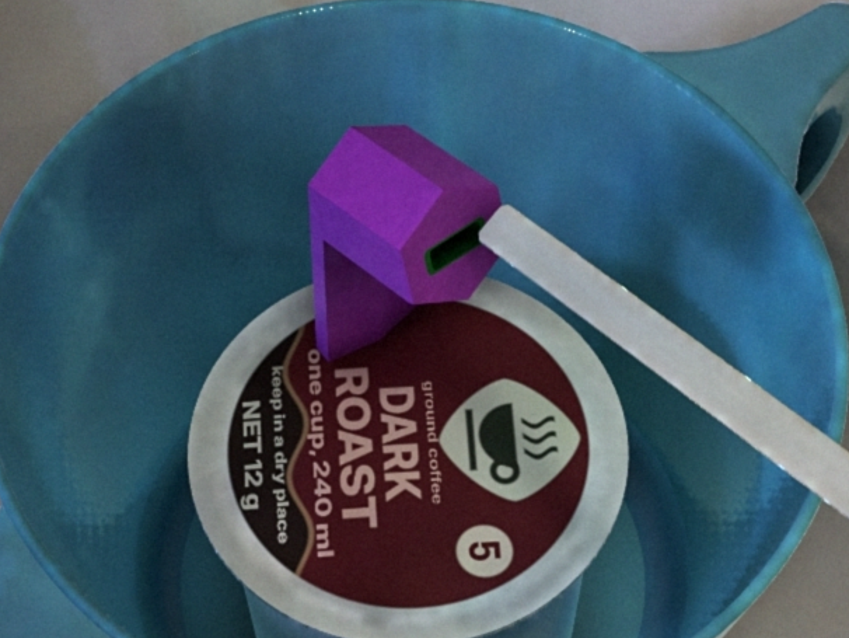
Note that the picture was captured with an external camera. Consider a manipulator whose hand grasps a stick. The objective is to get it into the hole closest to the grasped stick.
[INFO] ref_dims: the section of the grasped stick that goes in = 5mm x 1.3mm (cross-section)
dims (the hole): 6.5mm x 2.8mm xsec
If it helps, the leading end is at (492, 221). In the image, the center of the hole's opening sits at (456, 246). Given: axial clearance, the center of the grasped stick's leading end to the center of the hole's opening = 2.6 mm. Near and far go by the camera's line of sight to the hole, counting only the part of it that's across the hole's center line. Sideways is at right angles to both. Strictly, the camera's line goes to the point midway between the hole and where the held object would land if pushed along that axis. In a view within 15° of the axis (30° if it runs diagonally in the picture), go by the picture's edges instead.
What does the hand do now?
Tilt the stick's back end 2° toward the top of the picture, pivoting on its leading end. Turn it 27° clockwise, as seen from its back end. Move the stick 0.0042 m toward the bottom of the picture. Then push it straight in.
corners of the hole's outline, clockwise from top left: (428, 251), (478, 220), (482, 240), (433, 272)
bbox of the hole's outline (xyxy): [428, 220, 482, 272]
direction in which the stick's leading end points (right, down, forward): [-0.62, -0.46, 0.63]
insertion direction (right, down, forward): [-0.64, -0.43, 0.63]
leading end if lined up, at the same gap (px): (471, 256)
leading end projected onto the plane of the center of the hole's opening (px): (477, 211)
